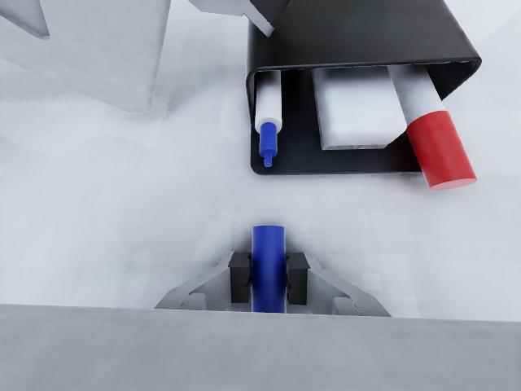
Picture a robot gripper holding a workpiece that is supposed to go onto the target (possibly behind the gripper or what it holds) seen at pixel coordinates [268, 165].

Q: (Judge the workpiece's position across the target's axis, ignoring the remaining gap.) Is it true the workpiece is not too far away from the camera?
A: No
